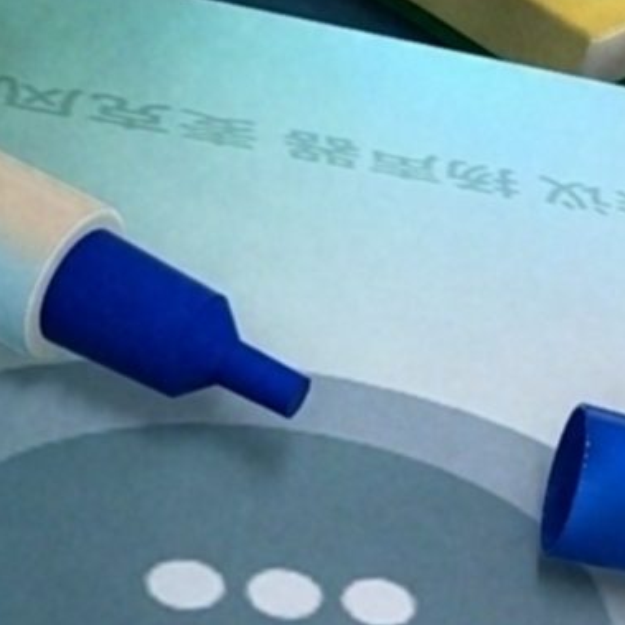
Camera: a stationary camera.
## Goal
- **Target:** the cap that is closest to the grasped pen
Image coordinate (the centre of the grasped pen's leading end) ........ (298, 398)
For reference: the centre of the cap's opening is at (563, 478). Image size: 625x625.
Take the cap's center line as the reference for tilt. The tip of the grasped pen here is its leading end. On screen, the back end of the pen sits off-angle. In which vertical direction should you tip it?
Down
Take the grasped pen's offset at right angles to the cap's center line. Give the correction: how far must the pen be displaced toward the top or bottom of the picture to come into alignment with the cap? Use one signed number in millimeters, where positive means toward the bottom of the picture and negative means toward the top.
+1.5 mm
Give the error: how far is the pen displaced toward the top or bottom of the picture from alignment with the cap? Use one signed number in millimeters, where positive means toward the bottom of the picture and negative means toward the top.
-1.5 mm
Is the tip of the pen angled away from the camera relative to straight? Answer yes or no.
no
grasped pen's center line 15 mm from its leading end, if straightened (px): (121, 355)
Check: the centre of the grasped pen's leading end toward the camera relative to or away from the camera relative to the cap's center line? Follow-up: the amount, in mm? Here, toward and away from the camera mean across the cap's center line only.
1.3 mm toward
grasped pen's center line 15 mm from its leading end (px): (147, 320)
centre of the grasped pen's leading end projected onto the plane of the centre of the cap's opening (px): (569, 462)
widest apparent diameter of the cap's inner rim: 147 px
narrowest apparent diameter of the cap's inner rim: 28 px
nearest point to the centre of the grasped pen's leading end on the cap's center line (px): (294, 415)
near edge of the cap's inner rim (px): (577, 482)
